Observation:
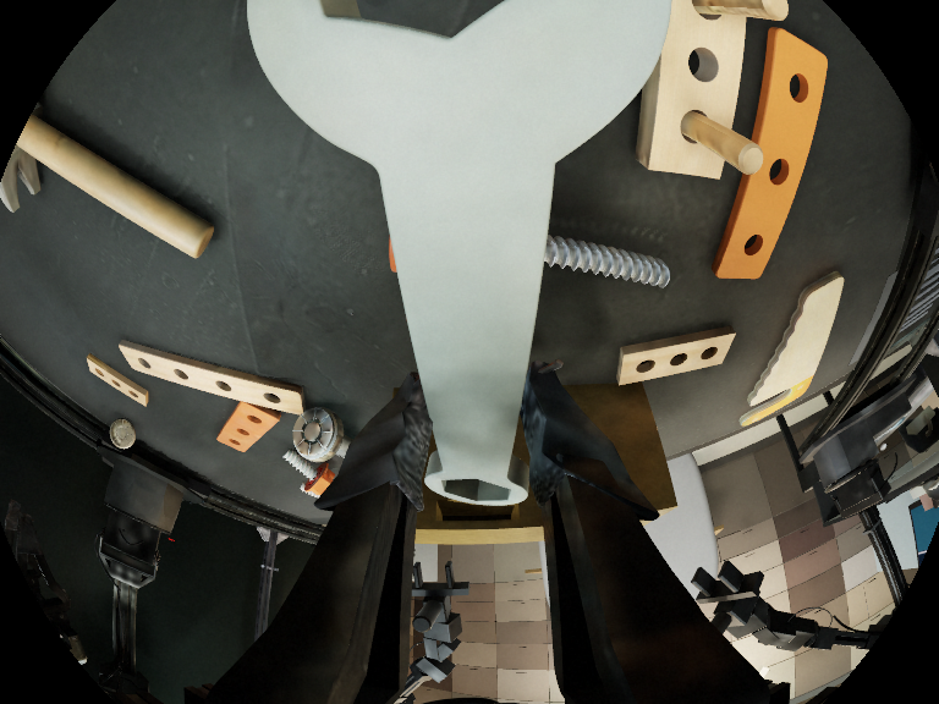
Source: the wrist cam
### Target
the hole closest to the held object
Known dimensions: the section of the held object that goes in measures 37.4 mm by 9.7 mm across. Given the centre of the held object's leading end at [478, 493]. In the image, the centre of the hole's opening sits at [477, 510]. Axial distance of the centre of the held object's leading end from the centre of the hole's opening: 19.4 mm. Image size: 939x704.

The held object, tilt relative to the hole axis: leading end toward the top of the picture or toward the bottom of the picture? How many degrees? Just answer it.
0°
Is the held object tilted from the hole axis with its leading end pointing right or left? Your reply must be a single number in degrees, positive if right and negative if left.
1
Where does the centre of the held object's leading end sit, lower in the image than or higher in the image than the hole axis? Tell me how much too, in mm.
2.4 mm higher
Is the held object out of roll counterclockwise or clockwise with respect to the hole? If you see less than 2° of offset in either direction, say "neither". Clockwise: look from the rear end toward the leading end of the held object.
clockwise
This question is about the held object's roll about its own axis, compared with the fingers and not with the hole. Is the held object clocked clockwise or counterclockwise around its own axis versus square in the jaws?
clockwise
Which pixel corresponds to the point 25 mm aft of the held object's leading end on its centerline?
[477, 473]
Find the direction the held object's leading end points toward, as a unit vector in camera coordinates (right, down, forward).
[0.03, 0.65, 0.76]
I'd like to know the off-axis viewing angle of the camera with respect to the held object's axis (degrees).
17
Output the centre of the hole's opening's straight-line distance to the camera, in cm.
16.3 cm
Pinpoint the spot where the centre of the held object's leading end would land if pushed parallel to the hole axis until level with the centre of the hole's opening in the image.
[477, 505]
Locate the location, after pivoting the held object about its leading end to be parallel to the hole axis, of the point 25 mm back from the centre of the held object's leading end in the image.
[479, 473]
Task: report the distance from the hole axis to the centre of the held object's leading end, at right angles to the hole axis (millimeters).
2.4
